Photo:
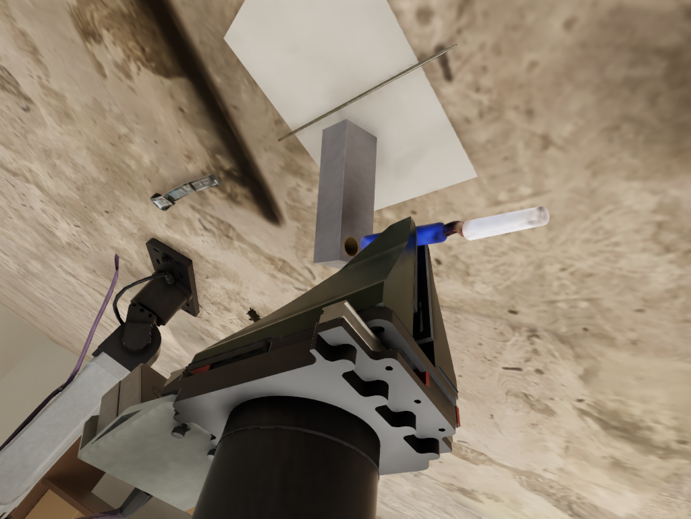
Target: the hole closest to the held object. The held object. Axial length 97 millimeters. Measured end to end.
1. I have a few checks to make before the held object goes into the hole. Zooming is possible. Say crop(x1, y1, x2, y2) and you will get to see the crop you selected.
crop(310, 200, 410, 300)
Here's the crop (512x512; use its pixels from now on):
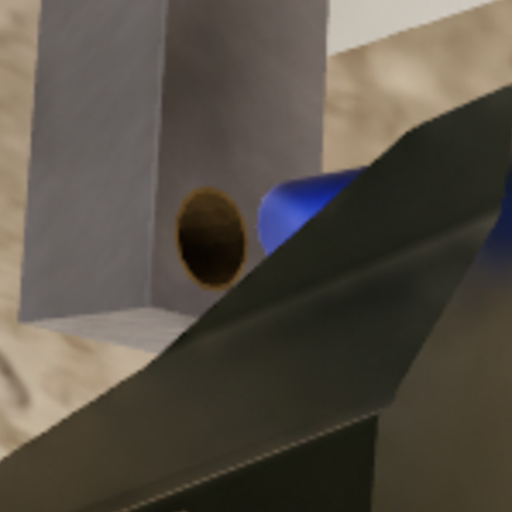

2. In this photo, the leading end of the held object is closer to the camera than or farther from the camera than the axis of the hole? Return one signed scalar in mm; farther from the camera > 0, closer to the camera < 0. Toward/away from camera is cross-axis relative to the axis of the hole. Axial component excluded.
-2.8

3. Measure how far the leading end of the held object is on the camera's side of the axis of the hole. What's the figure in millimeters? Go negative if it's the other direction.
2.8
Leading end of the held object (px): (274, 229)
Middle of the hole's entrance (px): (212, 239)
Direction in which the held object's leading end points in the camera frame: [-0.72, 0.11, 0.69]
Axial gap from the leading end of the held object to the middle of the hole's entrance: 12.0 mm
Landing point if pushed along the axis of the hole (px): (196, 240)
